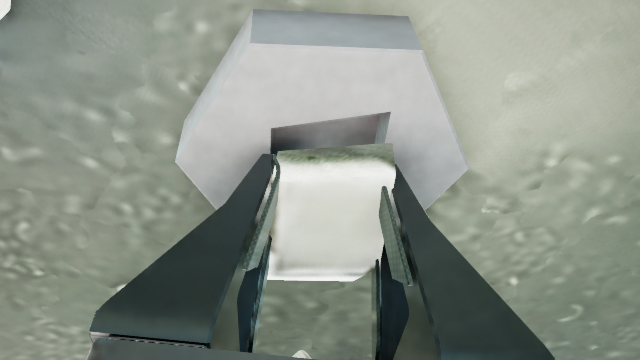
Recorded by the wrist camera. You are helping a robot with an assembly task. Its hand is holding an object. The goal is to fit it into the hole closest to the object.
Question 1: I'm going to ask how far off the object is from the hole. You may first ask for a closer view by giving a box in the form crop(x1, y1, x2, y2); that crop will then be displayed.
crop(230, 90, 440, 300)
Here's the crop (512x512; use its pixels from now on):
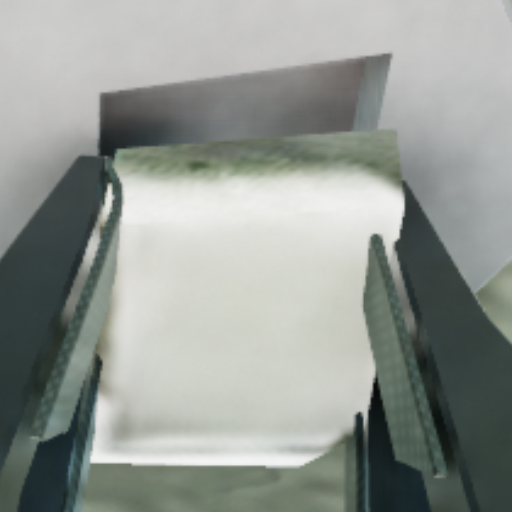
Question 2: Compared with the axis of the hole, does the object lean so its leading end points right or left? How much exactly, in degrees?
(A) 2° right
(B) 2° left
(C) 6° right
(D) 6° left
C
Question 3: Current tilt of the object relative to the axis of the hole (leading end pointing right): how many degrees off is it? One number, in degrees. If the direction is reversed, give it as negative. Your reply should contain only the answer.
+6
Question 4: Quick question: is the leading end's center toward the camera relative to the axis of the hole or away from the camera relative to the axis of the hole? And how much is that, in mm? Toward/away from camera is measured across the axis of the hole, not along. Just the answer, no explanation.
Away, 0.3 mm
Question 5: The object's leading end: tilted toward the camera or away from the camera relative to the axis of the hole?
Away
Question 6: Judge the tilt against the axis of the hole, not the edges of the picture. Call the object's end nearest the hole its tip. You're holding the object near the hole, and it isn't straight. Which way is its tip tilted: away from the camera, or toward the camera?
away
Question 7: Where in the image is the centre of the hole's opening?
(234, 185)
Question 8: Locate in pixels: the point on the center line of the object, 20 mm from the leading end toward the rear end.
(235, 354)
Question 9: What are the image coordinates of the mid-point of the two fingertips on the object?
(244, 220)
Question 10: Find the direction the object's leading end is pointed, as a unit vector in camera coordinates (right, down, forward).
[0.06, -0.58, 0.81]
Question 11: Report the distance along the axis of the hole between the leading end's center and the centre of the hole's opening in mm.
12.6 mm
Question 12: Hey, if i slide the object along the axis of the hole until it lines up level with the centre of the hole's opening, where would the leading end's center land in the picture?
(235, 186)
